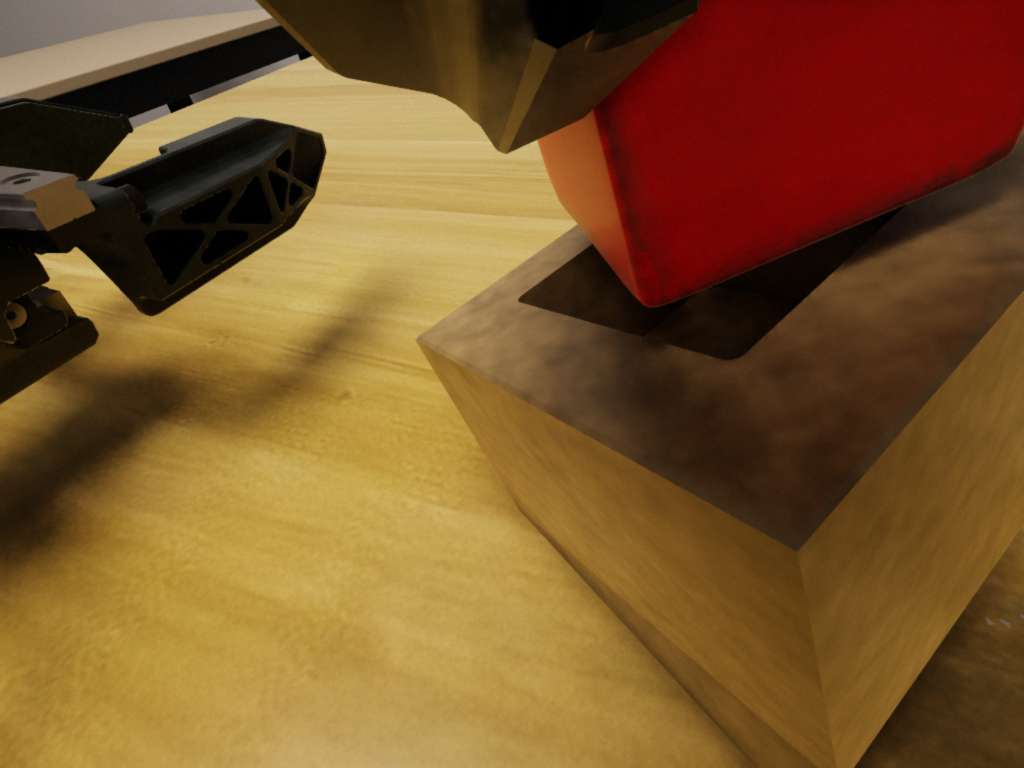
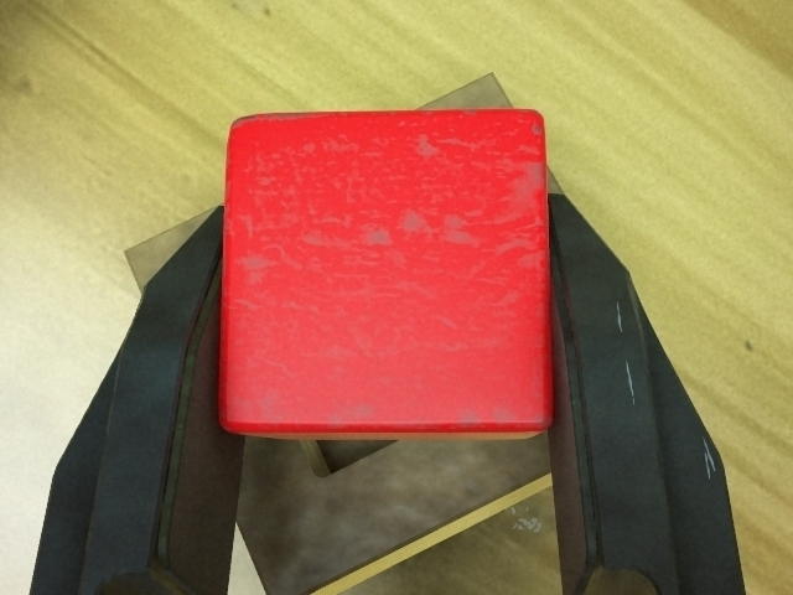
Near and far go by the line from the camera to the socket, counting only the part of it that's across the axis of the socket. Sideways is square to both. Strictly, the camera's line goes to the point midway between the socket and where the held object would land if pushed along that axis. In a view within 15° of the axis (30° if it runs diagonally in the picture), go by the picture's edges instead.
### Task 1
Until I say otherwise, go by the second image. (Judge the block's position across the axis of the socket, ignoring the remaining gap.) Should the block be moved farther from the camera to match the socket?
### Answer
Yes
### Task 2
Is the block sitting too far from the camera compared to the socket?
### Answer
No
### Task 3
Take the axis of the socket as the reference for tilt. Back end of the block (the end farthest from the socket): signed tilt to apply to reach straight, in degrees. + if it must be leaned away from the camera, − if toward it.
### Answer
6°
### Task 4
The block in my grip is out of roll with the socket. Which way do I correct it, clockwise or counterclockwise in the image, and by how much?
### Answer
Counterclockwise, by 26°.
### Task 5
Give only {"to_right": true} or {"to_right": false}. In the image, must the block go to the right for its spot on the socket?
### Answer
{"to_right": false}
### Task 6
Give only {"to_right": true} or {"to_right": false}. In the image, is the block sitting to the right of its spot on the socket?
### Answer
{"to_right": true}
